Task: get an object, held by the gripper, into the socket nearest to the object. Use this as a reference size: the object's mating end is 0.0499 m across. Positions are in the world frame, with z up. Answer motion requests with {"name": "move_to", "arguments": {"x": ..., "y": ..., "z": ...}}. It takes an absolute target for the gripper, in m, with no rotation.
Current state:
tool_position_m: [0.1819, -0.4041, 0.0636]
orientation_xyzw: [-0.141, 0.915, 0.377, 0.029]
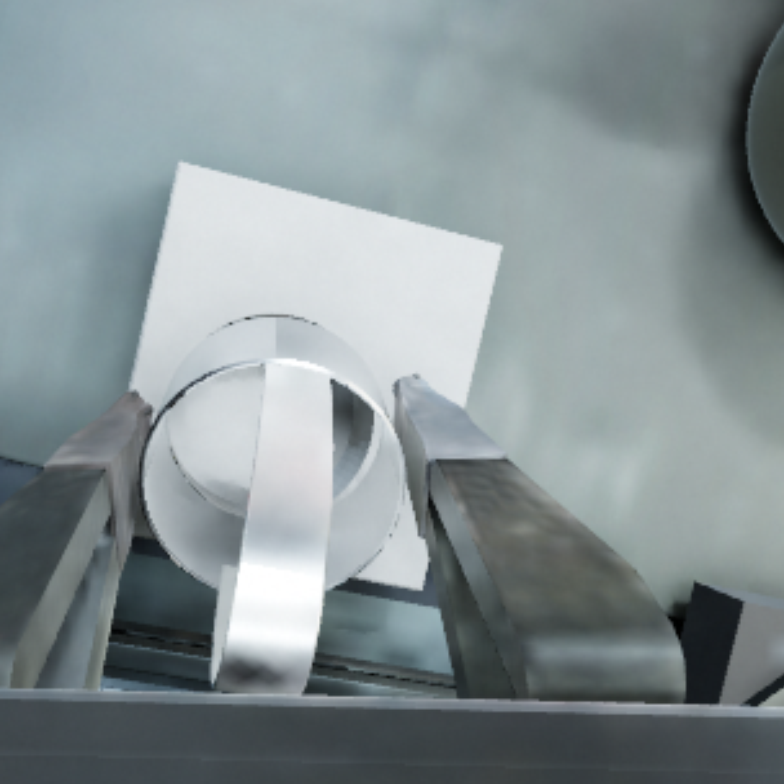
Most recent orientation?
[-0.141, 0.915, 0.377, 0.029]

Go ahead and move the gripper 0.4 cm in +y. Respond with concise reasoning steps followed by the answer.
Now at [0.1819, -0.4041, 0.0636]
Move by [0.0000, 0.0040, 0.0000]
x: 0.1819 + 0.0000 = 0.1819
y: -0.4041 + 0.0040 = -0.4001
z: 0.0636 + 0.0000 = 0.0636
So: {"name": "move_to", "arguments": {"x": 0.1819, "y": -0.4001, "z": 0.0636}}
